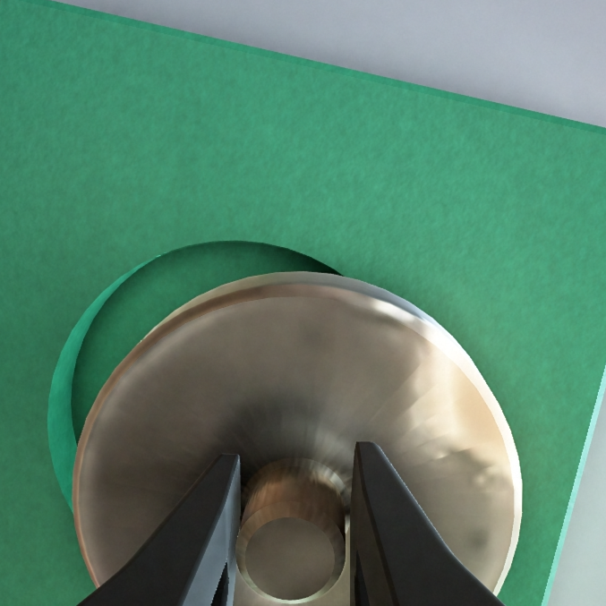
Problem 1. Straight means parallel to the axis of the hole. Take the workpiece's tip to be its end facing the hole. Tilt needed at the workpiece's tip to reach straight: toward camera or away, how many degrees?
Away, 3.5°
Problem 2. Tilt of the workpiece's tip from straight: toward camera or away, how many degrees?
Toward, 3.5°
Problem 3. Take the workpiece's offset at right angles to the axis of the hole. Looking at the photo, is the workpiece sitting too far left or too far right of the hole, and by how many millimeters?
Too far right, 13.1 mm
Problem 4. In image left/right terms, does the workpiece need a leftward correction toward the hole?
Yes
